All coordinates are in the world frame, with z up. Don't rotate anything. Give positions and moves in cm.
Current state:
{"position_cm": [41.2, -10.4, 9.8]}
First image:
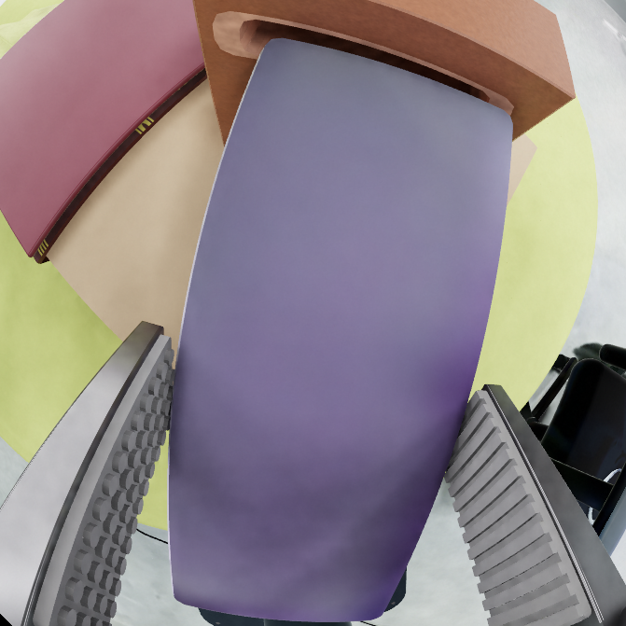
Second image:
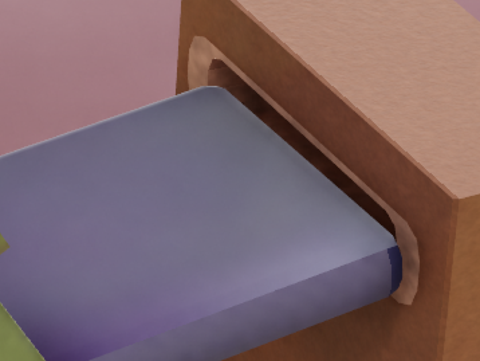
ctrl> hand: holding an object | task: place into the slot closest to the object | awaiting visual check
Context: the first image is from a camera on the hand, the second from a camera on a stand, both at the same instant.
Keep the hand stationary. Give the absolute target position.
[41.2, -10.4, 9.8]
